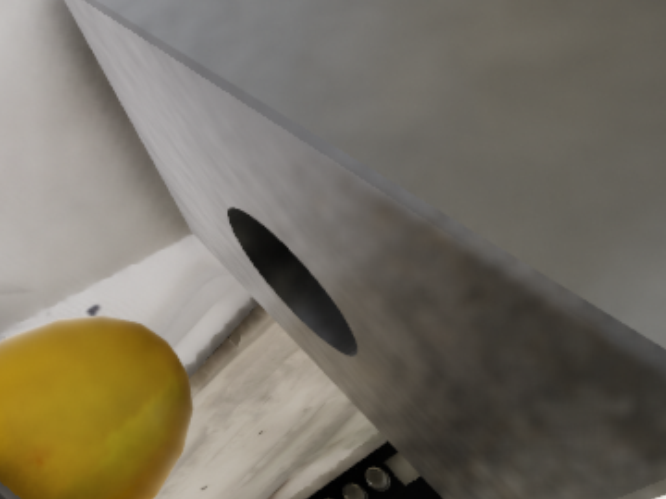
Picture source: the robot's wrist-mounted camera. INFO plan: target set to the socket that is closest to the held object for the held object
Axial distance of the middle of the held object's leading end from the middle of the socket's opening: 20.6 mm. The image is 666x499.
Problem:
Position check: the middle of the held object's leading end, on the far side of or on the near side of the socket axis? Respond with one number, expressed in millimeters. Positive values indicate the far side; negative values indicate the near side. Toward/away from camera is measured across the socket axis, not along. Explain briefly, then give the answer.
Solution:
Leading end at x=179, y=358, socket at x=285, y=279
Gap along the axis ≈ 20.6 mm
Pushed straight in, it lands at x=314, y=259
Its miss has a component of 34.3 px to the near side
Scale that way ≈ 1.66 px/mm
Offset = 34.3 / 1.66 = 20.7 mm
Answer: -20.7
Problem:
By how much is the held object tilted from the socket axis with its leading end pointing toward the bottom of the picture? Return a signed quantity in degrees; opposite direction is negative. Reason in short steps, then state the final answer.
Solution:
Leading end at x=179, y=358
20 mm back along its center line: x=46, y=437
If it were straight, that would be at x=53, y=449
The difference has a component of 13.9 px toward the top of the picture
At about 8.13 px/mm, that's 13.9 / 8.13 = 1.7 mm
Its back end leans asin(1.7 / 20) = 5° that way, so its leading end points toward the bottom of the picture
Answer: 5
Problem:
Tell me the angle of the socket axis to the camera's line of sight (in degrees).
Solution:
78 deg
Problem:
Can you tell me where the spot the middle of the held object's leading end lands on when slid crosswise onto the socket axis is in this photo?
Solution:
x=184, y=353
